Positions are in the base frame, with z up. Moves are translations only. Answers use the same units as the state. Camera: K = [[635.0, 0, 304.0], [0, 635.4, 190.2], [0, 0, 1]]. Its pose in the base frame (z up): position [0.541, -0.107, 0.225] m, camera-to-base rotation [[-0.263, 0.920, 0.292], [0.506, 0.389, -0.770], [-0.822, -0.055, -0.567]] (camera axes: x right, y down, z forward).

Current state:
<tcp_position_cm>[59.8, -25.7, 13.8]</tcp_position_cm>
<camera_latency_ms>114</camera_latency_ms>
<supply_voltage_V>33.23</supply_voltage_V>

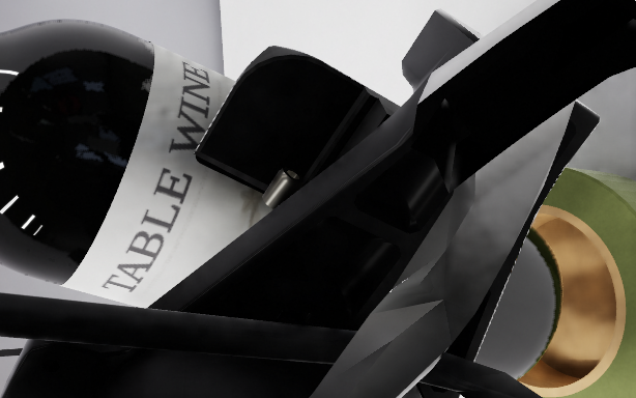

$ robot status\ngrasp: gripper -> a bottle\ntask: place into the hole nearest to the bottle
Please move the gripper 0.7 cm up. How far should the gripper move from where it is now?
[0.0, 0.0, 0.7]
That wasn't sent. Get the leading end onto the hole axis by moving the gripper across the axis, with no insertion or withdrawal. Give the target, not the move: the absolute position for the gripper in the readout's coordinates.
[59.9, -26.0, 13.8]
